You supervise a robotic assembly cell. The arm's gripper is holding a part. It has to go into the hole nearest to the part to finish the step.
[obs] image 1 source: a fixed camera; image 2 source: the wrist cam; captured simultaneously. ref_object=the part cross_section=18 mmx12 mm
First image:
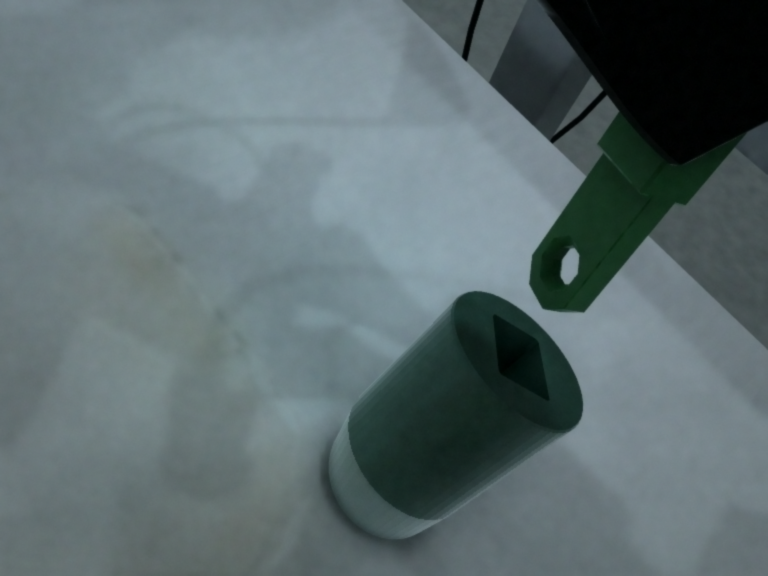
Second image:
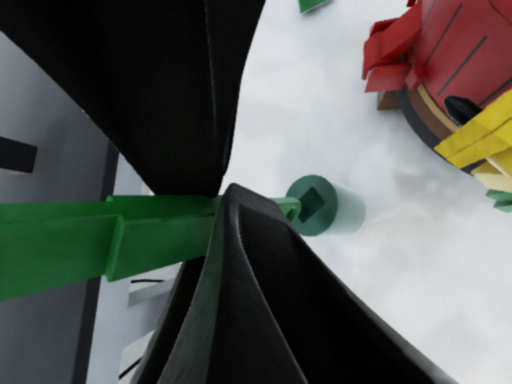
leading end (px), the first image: (545, 298)
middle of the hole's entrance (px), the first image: (520, 355)
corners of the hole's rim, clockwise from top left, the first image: (492, 312), (538, 340), (550, 402), (498, 373)
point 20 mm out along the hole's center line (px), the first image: (581, 303)
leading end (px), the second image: (294, 212)
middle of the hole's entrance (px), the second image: (307, 204)
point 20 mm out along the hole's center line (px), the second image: (289, 201)
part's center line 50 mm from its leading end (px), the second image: (236, 220)
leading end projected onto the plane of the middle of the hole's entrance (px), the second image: (307, 214)
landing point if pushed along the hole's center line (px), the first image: (502, 336)
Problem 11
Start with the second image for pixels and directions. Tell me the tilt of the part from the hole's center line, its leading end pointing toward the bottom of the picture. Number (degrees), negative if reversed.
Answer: -7.5
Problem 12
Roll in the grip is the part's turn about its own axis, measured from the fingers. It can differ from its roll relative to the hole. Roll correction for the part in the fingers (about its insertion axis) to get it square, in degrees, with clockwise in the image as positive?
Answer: 14.7°
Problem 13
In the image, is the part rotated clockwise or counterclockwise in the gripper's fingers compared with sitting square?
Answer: counterclockwise
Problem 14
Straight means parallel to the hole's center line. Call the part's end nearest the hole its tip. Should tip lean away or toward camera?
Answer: toward
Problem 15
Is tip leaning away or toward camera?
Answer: away
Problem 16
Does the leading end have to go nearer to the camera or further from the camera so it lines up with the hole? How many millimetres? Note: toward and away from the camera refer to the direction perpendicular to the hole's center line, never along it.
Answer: further, 1 mm
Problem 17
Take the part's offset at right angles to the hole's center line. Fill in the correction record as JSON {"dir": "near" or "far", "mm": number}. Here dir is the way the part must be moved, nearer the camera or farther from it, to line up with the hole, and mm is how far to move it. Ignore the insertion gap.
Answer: {"dir": "far", "mm": 1}
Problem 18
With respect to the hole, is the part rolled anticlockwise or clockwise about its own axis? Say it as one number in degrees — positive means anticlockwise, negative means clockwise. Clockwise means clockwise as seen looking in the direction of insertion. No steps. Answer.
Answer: 17.5
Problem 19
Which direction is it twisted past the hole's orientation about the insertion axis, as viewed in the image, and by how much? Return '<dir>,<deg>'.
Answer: counterclockwise,17.5
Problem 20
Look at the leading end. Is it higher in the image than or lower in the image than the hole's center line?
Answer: lower
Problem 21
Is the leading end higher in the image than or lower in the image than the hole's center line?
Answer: lower
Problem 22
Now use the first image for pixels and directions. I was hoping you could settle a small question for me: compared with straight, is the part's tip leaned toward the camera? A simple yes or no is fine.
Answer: No
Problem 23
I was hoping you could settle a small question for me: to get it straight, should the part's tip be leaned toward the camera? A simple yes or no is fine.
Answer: Yes
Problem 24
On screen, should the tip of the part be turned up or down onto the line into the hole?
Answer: up
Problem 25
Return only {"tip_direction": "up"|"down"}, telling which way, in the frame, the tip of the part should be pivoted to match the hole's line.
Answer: {"tip_direction": "up"}
